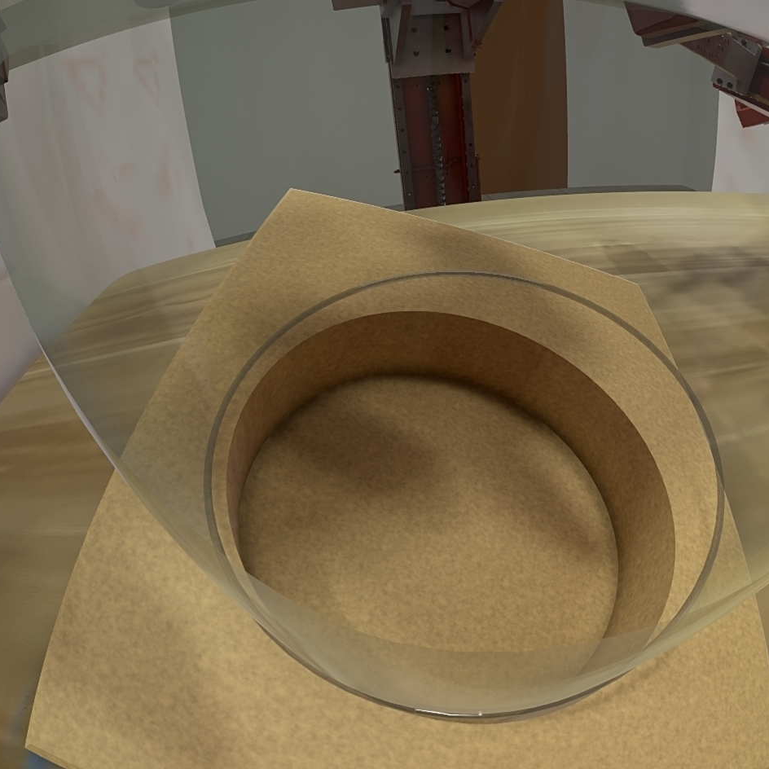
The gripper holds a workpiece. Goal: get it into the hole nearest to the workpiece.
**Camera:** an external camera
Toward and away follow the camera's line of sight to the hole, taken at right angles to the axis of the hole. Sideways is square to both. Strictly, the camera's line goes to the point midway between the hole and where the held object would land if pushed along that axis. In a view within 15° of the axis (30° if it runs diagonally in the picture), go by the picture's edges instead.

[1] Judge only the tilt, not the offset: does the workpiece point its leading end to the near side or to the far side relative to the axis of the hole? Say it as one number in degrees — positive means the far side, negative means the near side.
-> +8

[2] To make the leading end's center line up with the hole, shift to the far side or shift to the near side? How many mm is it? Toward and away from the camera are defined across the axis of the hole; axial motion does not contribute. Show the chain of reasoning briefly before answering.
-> Leading end at (471, 429), hole at (479, 470)
Gap along the axis ≈ 10.2 mm
Pushed straight in, it lands at (450, 468)
Its miss has a component of 13.6 px to the near side
Scale that way ≈ 5.15 px/mm
Offset = 13.6 / 5.15 = 2.6 mm
Final answer: far side, 2.6 mm

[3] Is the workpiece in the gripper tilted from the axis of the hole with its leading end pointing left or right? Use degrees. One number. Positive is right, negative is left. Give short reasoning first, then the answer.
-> Leading end at (471, 429)
30 mm back along its center line: (494, 230)
If it were straight, that would be at (569, 241)
The difference has a component of 67.9 px left
At about 10.63 px/mm, that's 67.9 / 10.63 = 6.4 mm
Its tail end leans asin(6.4 / 30) = 12° that way, so its leading end points right
Final answer: +12
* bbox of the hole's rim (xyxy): [226, 311, 675, 723]
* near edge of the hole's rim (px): (349, 686)
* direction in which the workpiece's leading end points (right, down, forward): [-0.03, 0.68, 0.73]
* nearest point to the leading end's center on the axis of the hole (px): (504, 431)
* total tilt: 14 degrees
